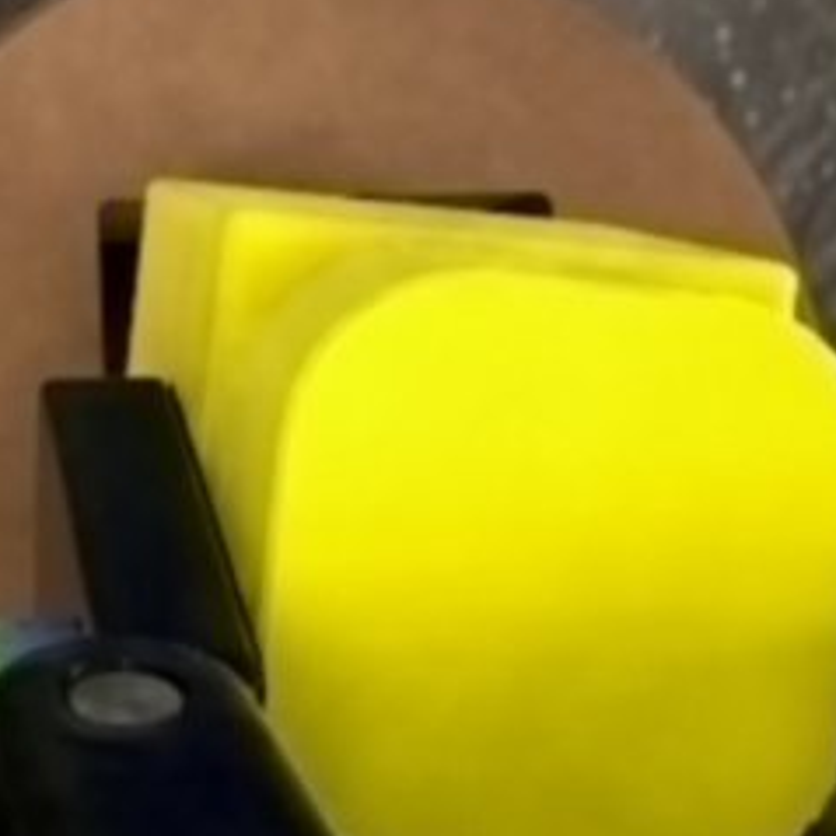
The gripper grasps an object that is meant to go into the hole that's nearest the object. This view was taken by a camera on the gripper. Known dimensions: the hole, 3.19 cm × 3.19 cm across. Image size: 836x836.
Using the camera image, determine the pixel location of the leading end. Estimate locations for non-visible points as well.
x=354, y=432

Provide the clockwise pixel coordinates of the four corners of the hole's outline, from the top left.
x=97, y=199, x=551, y=192, x=576, y=658, x=114, y=674

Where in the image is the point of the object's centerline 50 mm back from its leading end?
x=539, y=563

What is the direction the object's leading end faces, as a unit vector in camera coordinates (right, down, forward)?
[0.00, -0.05, 1.00]

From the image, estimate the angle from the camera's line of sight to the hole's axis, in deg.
16.1°

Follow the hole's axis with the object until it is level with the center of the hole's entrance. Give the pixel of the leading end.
x=332, y=434

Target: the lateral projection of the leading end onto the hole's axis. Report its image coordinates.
x=358, y=427

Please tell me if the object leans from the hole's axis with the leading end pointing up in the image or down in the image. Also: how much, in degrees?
up, 8.2°

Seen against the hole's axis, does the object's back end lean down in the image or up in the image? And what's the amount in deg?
down, 8.2°

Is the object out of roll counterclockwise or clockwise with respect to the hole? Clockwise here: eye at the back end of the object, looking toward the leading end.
clockwise

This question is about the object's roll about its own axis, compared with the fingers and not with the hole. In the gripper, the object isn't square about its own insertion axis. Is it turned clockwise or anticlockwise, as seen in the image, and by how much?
clockwise, 6.0°

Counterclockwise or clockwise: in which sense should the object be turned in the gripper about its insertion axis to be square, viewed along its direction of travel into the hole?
Counterclockwise

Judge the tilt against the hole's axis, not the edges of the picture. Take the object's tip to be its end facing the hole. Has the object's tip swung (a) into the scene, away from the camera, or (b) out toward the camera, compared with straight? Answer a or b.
a

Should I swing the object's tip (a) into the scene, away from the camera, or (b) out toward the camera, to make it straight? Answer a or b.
b

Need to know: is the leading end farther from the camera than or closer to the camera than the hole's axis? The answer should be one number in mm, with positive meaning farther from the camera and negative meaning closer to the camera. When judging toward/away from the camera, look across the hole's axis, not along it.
-0.3

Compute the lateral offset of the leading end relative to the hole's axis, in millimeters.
0.4 mm
